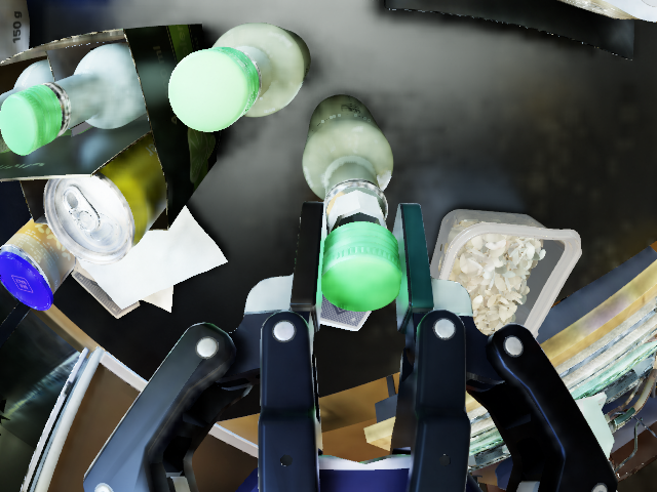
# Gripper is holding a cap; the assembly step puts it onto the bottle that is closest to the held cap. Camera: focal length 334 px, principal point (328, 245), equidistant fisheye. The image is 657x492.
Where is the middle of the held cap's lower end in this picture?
(360, 249)
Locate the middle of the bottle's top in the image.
(359, 234)
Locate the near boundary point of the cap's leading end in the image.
(355, 219)
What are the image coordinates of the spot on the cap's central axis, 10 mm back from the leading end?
(361, 271)
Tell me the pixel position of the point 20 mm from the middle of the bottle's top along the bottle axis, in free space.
(364, 270)
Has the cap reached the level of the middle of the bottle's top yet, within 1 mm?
No
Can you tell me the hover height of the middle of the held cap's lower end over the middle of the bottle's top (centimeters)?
0.7
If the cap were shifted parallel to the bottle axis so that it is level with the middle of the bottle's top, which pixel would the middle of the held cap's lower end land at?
(358, 238)
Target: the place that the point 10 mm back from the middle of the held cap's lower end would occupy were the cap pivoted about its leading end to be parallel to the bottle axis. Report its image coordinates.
(363, 268)
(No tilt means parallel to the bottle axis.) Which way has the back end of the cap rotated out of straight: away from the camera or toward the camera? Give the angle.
Away from the camera, 5°
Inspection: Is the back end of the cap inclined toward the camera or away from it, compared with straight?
The back end is inclined 5° away from the camera.
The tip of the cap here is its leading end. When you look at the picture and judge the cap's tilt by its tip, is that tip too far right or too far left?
The tip is too far right.
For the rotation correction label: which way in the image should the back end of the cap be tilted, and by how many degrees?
Right, 4°
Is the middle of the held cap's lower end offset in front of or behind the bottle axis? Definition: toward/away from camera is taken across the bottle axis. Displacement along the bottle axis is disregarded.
Behind
